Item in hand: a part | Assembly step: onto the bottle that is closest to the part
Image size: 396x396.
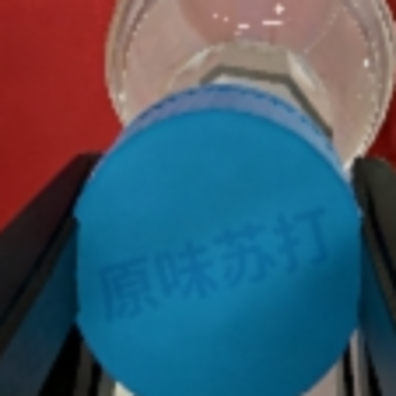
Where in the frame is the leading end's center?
(222, 216)
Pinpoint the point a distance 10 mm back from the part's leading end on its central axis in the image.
(219, 238)
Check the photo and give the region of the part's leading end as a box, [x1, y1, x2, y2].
[92, 84, 353, 352]
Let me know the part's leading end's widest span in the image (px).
269
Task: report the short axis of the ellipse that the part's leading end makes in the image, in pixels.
260
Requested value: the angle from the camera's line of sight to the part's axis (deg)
13.4
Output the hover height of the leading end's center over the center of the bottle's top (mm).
15.5
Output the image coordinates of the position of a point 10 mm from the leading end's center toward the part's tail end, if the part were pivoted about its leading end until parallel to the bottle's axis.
(217, 254)
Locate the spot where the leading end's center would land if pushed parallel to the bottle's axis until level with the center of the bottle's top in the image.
(228, 169)
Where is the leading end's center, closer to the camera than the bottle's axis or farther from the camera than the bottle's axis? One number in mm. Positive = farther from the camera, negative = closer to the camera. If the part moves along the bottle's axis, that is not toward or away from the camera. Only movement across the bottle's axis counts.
2.5
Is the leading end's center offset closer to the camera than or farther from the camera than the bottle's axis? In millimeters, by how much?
2.5 mm farther
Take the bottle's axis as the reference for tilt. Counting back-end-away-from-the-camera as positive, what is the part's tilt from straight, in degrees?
-9.8 degrees
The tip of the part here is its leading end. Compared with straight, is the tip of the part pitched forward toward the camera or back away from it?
The tip is pitched back away from the camera.
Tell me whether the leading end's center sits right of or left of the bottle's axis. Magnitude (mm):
1.6 mm left
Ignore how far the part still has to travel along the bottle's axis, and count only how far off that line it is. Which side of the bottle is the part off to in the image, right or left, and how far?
Left, 1.6 mm
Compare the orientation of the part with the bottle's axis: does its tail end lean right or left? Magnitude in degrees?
0.1 deg right
